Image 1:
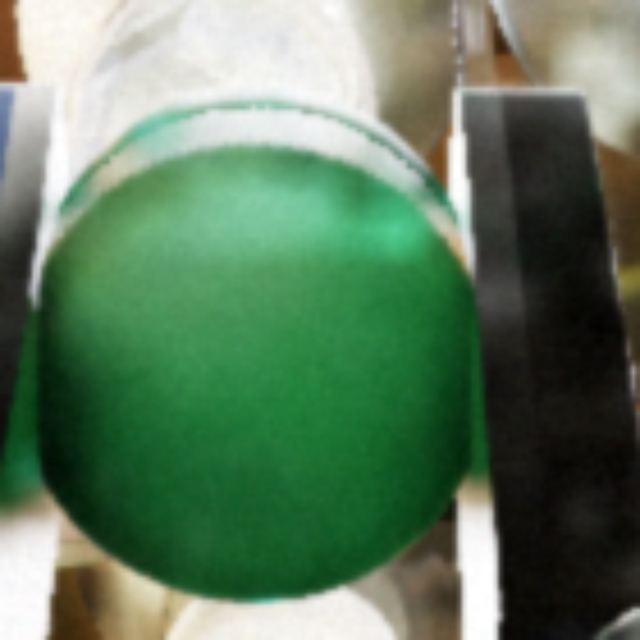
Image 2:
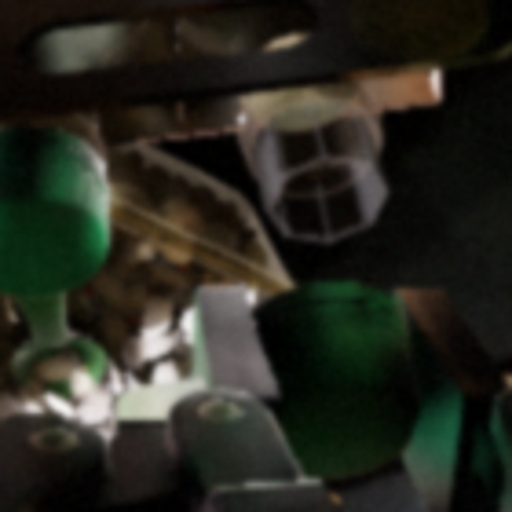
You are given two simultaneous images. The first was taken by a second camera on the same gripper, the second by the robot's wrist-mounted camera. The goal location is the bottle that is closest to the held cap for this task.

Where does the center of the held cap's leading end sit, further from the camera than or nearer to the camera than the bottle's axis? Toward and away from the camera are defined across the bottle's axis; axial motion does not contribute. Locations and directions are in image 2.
Nearer

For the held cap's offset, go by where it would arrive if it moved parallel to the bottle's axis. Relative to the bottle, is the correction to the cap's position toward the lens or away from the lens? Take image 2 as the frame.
Away from the lens

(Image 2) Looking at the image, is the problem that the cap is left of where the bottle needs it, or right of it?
It's left of it.
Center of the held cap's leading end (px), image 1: (258, 287)
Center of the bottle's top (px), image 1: (205, 167)
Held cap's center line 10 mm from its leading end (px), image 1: (255, 339)
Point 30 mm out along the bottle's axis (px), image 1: (170, 289)
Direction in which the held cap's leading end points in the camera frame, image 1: [0.00, -0.15, 0.99]
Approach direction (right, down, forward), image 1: [0.02, -0.16, 0.99]
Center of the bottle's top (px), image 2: (326, 200)
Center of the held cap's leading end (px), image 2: (321, 335)
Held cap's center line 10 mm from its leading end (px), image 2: (329, 391)
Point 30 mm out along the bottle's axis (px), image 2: (357, 344)
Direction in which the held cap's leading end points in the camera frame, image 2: [0.01, -0.71, 0.70]
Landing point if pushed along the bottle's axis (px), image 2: (295, 199)
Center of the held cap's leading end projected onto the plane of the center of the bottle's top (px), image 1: (275, 172)
